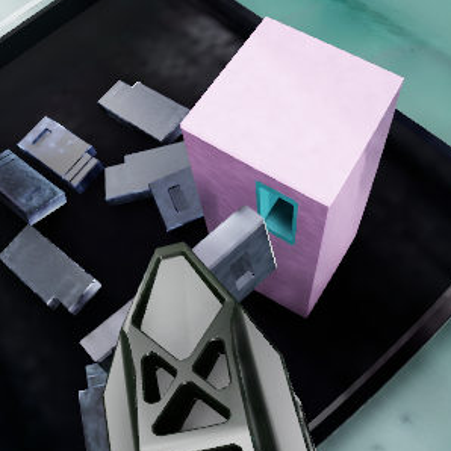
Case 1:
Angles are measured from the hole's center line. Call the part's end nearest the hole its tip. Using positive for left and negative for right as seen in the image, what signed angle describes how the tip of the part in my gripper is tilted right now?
-14°
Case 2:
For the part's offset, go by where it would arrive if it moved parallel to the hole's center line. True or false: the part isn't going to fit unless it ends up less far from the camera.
False
